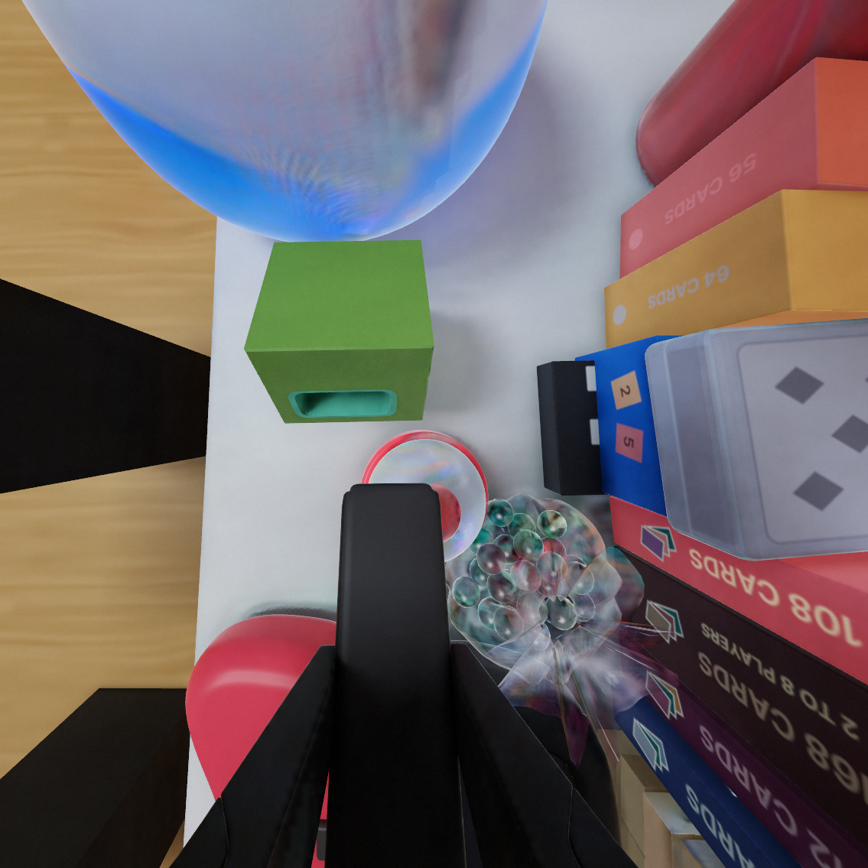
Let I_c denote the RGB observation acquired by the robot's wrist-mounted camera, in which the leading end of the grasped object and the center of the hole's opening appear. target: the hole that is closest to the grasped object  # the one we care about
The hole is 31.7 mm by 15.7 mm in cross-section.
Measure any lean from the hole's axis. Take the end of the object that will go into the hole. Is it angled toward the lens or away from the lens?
Toward the lens
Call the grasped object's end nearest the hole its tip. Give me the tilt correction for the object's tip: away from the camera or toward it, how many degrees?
Away from the camera, 9°
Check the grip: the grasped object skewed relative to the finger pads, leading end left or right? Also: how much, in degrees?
0 degrees
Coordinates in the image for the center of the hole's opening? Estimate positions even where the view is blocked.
[344, 404]
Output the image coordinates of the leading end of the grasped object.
[390, 484]
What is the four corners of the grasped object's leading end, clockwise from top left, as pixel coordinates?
[349, 482], [432, 481], [428, 487], [353, 488]
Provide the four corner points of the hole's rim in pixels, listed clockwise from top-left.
[292, 393], [390, 391], [390, 414], [302, 416]
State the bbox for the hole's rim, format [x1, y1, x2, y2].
[292, 391, 390, 416]
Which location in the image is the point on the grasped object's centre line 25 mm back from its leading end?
[391, 581]
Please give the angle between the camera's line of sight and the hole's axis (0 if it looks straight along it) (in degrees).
59
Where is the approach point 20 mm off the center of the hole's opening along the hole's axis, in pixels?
[340, 460]
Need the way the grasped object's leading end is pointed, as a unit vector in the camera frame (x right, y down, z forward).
[-0.01, -0.90, 0.44]
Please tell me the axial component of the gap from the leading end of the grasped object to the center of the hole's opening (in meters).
0.028
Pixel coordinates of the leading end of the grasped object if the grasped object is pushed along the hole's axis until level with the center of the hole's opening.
[389, 405]
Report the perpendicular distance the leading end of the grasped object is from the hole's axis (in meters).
0.015
